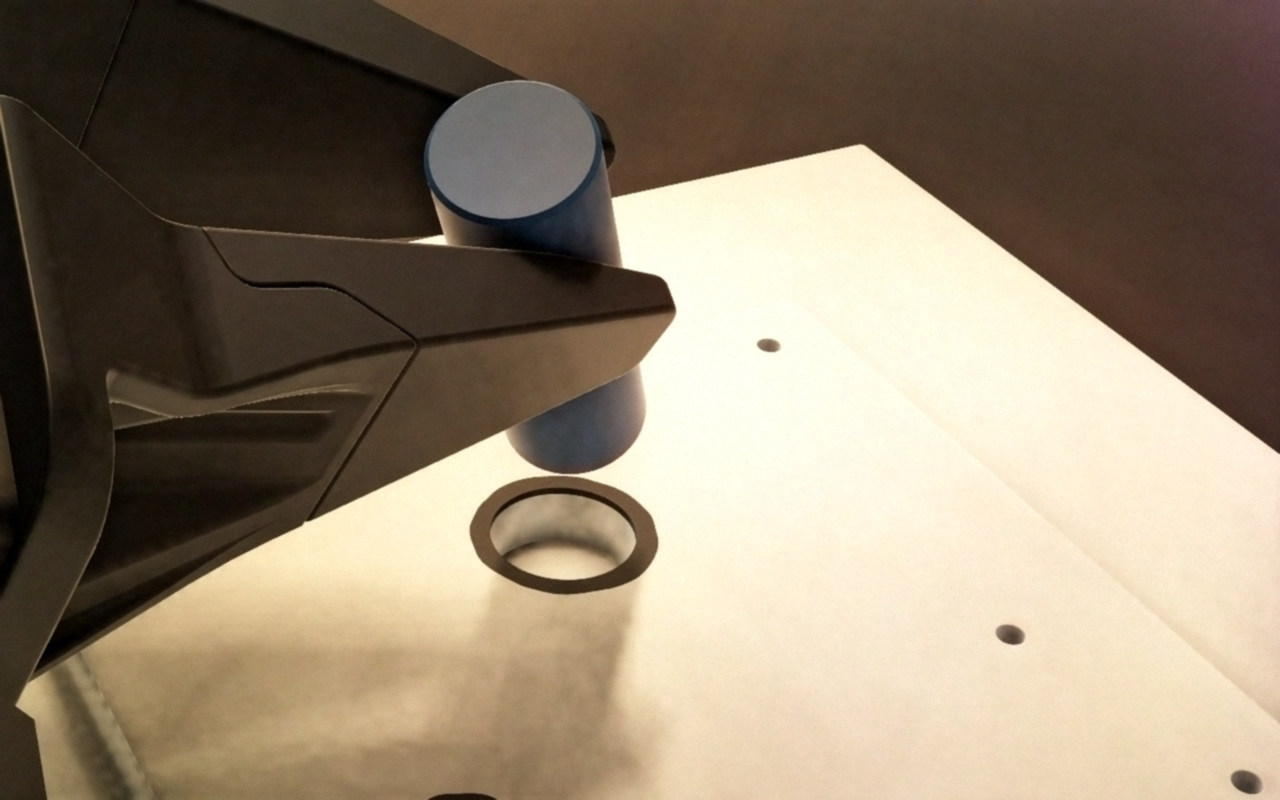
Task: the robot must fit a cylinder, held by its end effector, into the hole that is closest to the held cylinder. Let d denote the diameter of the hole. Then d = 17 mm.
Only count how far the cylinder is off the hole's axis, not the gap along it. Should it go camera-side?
No.
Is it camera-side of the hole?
Yes.
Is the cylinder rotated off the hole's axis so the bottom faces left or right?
Right
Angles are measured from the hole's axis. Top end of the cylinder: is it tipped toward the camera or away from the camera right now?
toward
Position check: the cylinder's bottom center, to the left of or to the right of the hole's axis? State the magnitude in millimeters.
0.2 mm right
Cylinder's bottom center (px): (574, 411)
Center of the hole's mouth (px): (563, 532)
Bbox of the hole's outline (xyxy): [490, 488, 636, 579]
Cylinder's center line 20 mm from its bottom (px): (552, 318)
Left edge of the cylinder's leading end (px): (502, 411)
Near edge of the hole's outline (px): (559, 579)
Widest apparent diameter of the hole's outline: 147 px
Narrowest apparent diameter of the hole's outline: 91 px
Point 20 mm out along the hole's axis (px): (573, 391)
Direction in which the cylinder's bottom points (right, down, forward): [0.09, 0.48, 0.87]
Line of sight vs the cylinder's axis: 29°
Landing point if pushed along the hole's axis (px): (564, 540)
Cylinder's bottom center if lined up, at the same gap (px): (572, 403)
